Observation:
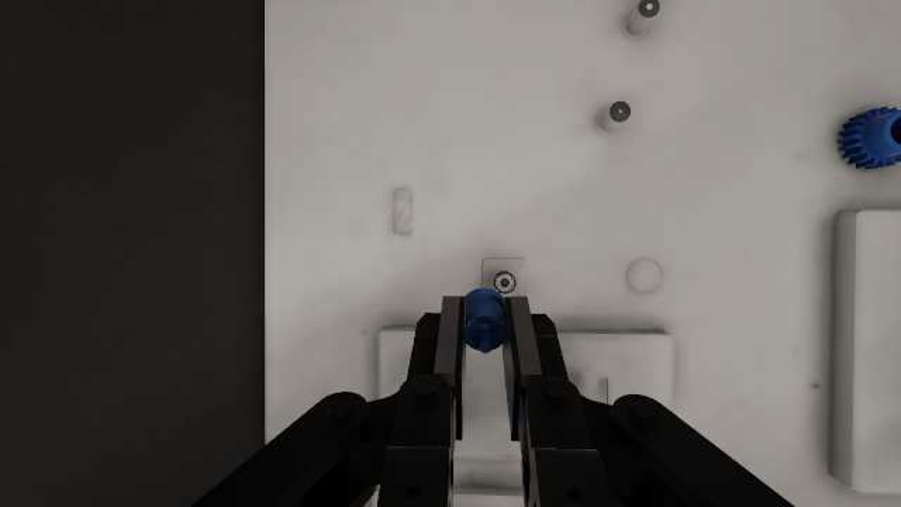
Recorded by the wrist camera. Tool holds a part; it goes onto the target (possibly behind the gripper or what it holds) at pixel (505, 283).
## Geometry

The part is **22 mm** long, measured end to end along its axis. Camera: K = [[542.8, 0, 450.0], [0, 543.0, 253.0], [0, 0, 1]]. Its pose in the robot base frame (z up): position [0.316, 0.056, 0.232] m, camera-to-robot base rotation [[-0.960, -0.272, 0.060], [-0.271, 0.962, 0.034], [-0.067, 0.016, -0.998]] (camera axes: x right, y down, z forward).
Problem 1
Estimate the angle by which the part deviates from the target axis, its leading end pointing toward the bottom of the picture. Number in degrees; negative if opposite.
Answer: -26
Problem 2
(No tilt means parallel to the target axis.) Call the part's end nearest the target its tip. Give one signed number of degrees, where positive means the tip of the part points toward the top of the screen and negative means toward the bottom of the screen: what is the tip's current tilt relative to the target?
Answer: 26
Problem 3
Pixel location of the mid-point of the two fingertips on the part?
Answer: (484, 335)
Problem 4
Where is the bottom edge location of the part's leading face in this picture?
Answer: (483, 325)
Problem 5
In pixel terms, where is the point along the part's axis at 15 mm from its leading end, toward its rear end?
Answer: (484, 333)
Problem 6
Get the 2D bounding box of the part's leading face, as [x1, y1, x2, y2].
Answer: [461, 286, 506, 325]
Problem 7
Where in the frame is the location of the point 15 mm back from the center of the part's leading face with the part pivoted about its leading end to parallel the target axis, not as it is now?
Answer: (483, 312)
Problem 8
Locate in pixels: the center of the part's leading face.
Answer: (483, 306)
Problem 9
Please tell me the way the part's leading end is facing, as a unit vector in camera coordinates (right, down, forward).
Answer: [0.04, -0.45, 0.89]
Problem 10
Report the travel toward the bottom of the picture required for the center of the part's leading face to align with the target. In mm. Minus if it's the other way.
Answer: -5.0
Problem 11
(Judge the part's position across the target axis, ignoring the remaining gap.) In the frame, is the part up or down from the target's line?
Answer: It's down from the line in the frame.
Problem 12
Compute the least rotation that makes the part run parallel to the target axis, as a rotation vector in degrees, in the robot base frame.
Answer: [24, 8, 0]
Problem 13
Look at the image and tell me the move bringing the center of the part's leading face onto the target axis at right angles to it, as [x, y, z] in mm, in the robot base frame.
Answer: [-6.3, -7.0, 0.0]
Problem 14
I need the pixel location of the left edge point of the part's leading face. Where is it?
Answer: (460, 306)
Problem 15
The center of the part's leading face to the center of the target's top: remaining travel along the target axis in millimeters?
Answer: Unclear from nearly end-on: probably 27 to 49 mm. A side view would settle it.
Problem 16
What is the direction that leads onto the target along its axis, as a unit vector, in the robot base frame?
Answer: [0.00, 0.00, -1.00]
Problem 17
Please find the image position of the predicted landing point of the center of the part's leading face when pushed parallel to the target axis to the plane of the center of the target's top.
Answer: (484, 296)
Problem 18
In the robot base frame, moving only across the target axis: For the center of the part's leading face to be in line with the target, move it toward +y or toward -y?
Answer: -y
